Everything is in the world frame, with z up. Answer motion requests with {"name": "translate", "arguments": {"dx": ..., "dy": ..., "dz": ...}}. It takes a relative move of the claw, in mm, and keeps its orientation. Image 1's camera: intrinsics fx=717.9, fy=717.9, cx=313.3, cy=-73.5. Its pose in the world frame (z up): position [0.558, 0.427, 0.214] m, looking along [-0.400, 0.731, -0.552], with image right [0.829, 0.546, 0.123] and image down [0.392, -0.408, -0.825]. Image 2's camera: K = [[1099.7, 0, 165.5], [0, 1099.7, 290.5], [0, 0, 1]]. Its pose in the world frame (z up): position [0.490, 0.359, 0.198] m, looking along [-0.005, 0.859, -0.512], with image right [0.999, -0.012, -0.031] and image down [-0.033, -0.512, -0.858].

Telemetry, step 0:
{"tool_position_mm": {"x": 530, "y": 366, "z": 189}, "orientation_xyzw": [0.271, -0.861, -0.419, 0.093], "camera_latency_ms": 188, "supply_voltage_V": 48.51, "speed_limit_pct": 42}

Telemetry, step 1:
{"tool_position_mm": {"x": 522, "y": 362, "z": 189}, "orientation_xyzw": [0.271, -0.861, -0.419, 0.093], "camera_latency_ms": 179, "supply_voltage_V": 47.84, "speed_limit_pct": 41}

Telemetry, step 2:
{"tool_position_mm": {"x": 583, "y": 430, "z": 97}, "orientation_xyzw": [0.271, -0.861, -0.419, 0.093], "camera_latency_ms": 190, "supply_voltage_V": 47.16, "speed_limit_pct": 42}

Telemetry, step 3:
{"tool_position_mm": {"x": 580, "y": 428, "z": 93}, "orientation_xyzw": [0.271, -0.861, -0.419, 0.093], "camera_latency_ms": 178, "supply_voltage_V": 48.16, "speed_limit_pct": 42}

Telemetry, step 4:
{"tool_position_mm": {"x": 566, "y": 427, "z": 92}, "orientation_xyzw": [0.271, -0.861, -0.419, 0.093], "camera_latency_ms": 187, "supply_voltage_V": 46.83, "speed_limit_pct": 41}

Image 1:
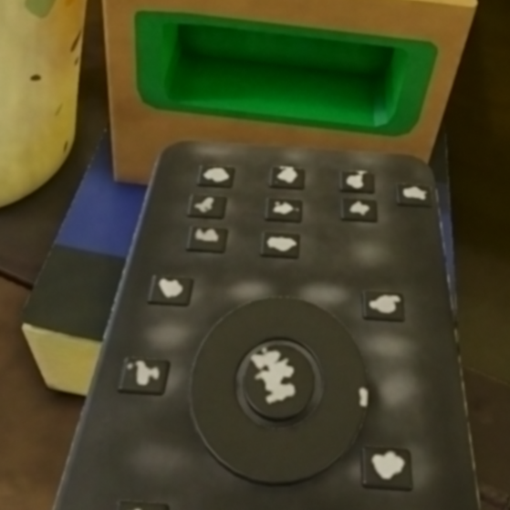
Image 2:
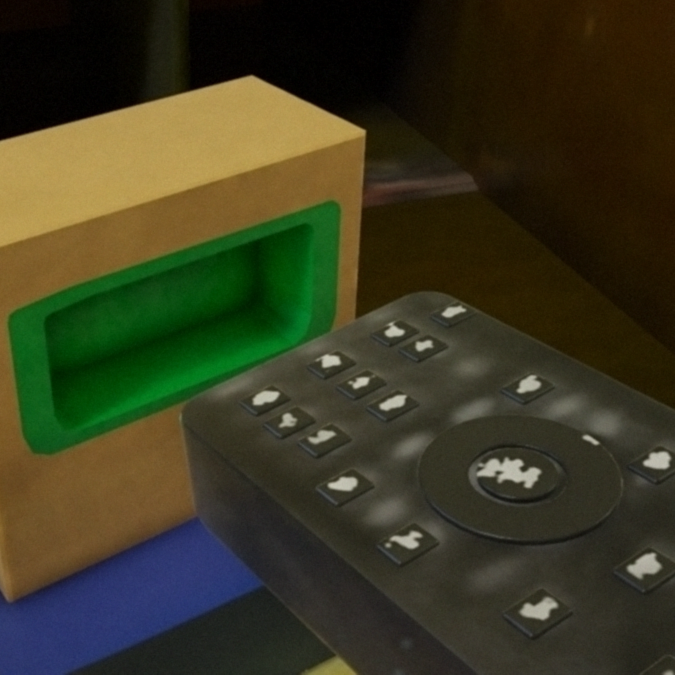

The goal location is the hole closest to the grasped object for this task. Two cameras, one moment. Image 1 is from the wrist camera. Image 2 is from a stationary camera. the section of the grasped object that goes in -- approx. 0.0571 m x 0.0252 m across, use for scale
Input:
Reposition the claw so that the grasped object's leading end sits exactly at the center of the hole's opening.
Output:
{"name": "translate", "arguments": {"dx": -21, "dy": 24, "dz": 0}}

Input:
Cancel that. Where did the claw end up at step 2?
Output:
{"x": 583, "y": 430, "z": 97}

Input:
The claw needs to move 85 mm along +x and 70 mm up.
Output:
{"name": "translate", "arguments": {"dx": 85, "dy": 0, "dz": 70}}
